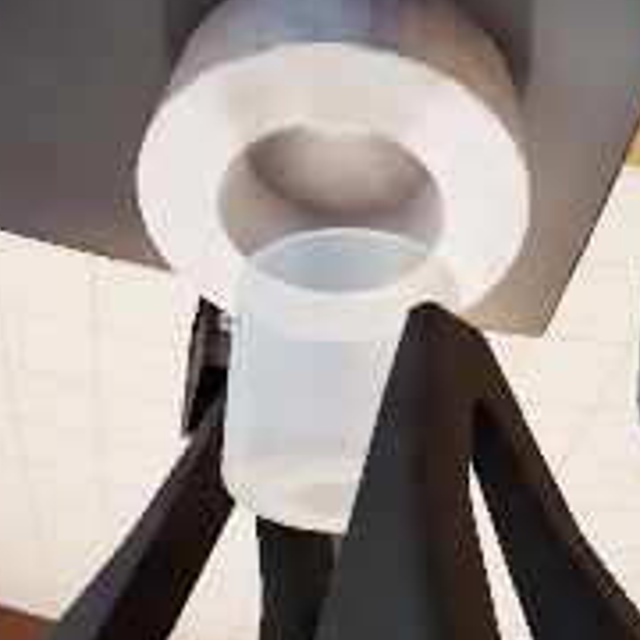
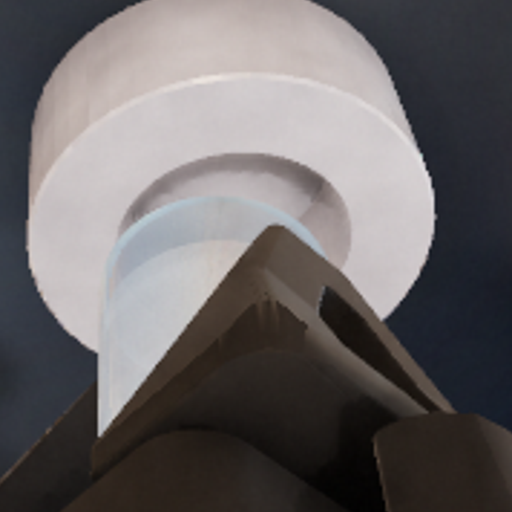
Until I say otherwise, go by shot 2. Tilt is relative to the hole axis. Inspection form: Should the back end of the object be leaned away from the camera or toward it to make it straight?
The back end should be leaned 10° away from the camera.

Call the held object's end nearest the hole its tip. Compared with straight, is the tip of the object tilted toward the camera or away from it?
The tip is tilted 10° away from the camera.

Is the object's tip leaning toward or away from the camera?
It's leaning away from the camera.

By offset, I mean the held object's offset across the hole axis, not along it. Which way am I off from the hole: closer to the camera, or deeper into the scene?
Closer to the camera.

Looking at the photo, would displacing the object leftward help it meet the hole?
No

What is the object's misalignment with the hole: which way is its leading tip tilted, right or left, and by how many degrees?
Right, 3 degrees
